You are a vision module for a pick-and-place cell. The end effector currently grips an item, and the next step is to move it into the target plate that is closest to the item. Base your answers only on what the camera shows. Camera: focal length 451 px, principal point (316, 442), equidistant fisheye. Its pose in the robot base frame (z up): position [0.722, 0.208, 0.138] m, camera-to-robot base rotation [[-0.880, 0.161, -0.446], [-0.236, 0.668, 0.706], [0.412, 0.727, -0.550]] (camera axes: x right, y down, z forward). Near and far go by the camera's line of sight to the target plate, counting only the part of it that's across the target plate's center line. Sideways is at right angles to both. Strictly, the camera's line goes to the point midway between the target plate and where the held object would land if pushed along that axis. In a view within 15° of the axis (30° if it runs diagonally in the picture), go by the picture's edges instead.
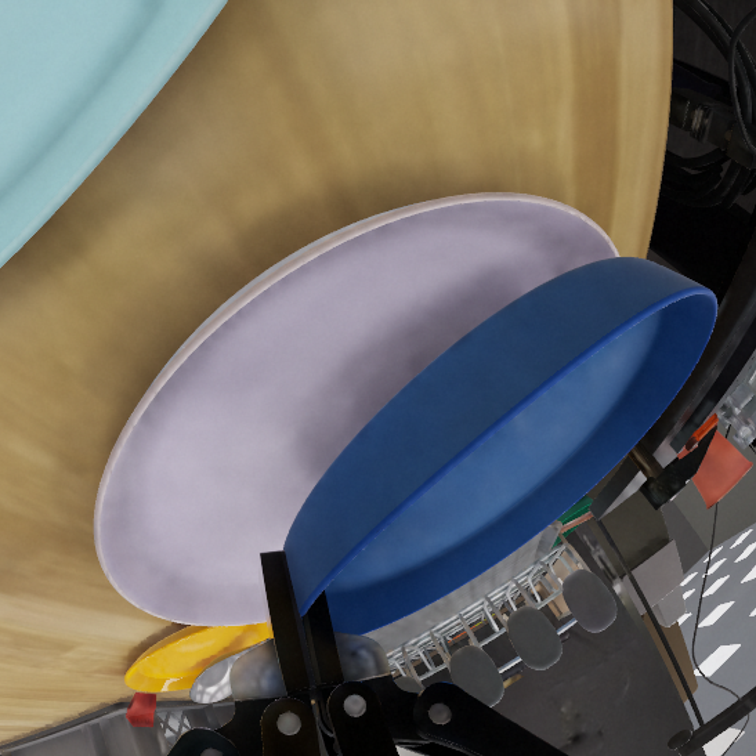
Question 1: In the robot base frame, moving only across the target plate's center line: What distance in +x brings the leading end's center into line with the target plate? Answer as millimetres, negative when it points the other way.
13.5
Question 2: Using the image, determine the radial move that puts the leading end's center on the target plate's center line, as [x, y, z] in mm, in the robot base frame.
[13.5, 34.2, 0.0]
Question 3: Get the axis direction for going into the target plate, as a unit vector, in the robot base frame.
[0.00, 0.00, -1.00]
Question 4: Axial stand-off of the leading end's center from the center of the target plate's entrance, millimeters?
17.2 mm
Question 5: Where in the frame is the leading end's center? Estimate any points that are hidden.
(497, 457)
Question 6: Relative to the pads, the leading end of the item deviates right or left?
left
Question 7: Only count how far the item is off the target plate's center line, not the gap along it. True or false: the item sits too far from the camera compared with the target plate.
False
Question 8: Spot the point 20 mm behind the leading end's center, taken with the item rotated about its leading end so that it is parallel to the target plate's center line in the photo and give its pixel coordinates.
(529, 499)
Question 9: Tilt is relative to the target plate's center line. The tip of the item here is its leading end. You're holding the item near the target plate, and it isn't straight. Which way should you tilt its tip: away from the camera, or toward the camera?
away
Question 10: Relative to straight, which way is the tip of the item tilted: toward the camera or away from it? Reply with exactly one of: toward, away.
toward
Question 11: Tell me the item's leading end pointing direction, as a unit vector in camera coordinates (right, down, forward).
[-0.44, -0.73, 0.52]
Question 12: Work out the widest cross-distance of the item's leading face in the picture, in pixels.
472 px
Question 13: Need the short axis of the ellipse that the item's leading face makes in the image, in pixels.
164 px
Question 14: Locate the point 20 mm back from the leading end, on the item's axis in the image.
(530, 499)
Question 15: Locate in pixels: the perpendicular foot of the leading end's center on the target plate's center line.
(432, 519)
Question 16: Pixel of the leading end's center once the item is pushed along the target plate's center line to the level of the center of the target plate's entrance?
(471, 423)
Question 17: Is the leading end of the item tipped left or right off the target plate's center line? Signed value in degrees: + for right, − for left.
-1
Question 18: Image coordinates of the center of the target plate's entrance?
(410, 485)
